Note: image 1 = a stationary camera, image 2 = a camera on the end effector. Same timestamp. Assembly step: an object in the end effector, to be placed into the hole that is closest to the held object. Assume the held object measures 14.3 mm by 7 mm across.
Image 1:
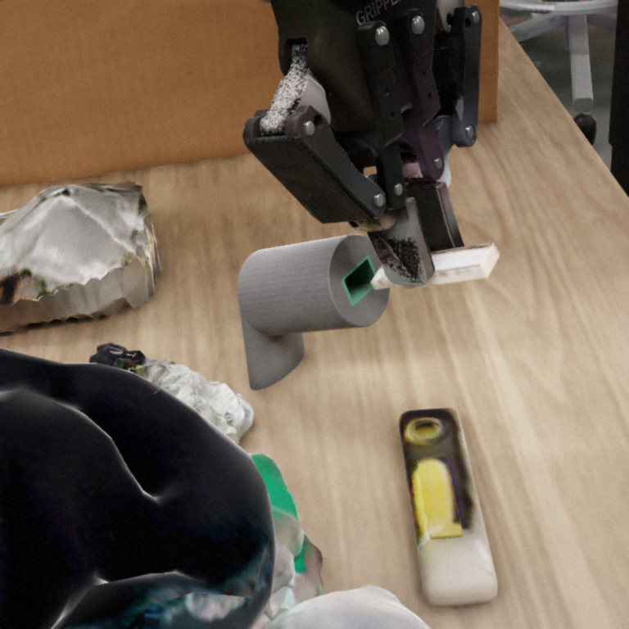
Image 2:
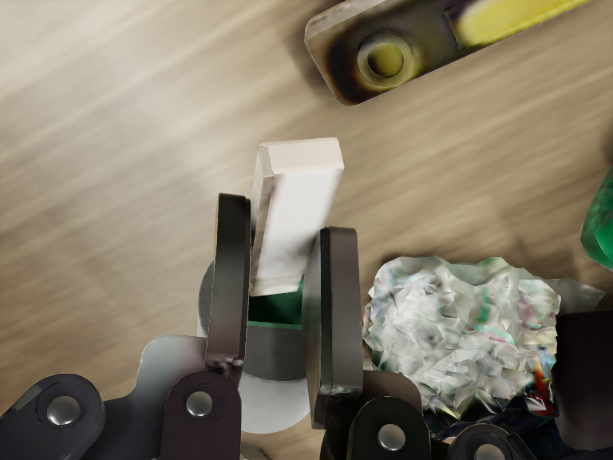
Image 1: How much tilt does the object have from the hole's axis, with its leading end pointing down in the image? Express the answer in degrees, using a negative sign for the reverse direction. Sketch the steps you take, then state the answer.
Leading end at (377, 277)
50 mm back along its center line: (473, 263)
If it were straight, that would be at (473, 264)
The difference has a component of 1.4 px up in the image
At about 2.51 px/mm, that's 1.4 / 2.51 = 0.6 mm
Its back end leans asin(0.6 / 50) = 1° that way, so its leading end points down in the image
Answer: 1

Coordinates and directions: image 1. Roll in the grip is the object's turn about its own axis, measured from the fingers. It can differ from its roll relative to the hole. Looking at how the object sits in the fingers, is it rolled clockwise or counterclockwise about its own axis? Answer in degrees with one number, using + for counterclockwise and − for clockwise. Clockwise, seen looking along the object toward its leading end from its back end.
12

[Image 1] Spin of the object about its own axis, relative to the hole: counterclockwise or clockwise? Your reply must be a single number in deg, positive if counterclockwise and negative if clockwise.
15

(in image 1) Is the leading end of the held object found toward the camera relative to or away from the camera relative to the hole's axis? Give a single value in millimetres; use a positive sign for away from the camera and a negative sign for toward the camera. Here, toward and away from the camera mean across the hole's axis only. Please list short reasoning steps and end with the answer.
Image 1: leading end at (377, 277), hole at (360, 280)
Image 2: leading end at (272, 286), hole at (280, 302)
Let g be the gap along the axis, d the offset away from image 1's camera, and s the offset downward in image 1
s ≈ -0.2 mm
In image 1 it looks 7.6 mm out along the axis: 0.76 g + 0.65 d = 7.6
In image 2 it looks -2.9 mm across the axis (right is positive): -0.98 d + 0.22 s = -2.9
Solving: g = 7.5 mm, d = 2.9 mm
Answer: 2.9
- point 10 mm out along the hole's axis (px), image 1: (378, 278)
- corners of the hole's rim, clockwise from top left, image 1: (343, 278), (367, 258), (377, 282), (353, 302)
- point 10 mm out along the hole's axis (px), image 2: (285, 286)
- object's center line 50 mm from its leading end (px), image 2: (297, 179)
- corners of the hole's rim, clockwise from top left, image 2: (245, 276), (319, 286), (316, 329), (240, 319)
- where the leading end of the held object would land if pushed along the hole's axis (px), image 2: (269, 297)
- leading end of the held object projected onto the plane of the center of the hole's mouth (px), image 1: (364, 279)

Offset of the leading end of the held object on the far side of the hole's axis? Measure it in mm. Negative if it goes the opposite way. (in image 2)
0.5

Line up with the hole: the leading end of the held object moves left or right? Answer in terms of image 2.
right
